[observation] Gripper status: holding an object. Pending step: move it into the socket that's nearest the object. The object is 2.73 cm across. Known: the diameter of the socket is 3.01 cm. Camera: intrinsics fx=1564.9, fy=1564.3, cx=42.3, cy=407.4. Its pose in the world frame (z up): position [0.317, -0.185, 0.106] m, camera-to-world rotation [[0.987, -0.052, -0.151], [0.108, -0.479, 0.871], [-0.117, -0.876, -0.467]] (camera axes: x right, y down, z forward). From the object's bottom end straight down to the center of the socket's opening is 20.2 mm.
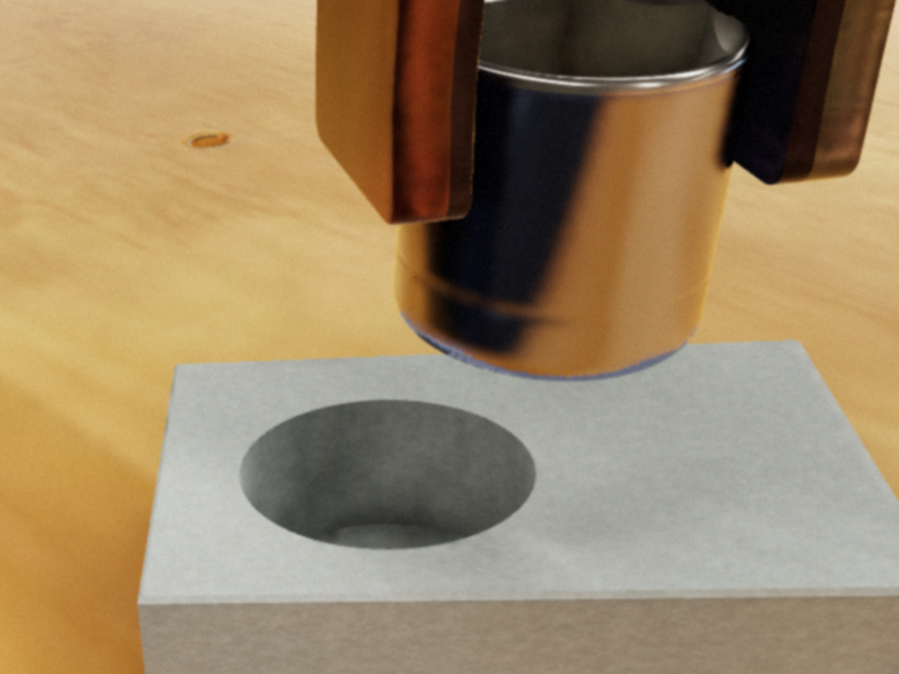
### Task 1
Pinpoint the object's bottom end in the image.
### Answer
(540, 315)
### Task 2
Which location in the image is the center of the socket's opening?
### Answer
(384, 468)
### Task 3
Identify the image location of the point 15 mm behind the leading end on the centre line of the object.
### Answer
(561, 165)
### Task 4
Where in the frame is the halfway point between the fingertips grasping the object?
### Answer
(567, 157)
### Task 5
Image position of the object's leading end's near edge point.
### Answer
(545, 390)
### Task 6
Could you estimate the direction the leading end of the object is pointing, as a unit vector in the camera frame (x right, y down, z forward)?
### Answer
[0.05, 0.85, 0.53]
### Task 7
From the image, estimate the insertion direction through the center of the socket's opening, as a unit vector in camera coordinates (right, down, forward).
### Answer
[0.12, 0.88, 0.47]
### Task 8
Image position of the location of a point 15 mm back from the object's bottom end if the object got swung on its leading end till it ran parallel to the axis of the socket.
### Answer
(545, 162)
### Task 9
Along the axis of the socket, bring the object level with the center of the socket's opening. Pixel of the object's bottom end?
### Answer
(534, 501)
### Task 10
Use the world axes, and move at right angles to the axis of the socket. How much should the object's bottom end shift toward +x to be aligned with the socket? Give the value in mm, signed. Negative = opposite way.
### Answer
-13.9
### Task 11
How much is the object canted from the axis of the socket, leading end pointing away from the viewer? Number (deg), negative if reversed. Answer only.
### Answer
3
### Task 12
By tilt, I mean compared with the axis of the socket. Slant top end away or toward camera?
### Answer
away
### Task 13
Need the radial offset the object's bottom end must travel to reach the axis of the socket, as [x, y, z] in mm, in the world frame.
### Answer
[-13.9, 7.5, 0.0]
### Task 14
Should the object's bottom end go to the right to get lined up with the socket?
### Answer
no
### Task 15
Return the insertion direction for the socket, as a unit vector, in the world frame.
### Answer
[0.00, 0.00, -1.00]
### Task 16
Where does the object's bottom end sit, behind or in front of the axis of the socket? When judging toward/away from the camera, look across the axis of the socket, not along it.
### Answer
in front
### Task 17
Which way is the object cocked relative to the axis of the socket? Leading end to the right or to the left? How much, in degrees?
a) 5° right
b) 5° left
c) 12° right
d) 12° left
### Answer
b
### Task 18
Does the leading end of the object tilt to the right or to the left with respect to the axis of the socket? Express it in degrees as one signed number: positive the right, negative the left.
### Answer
-5
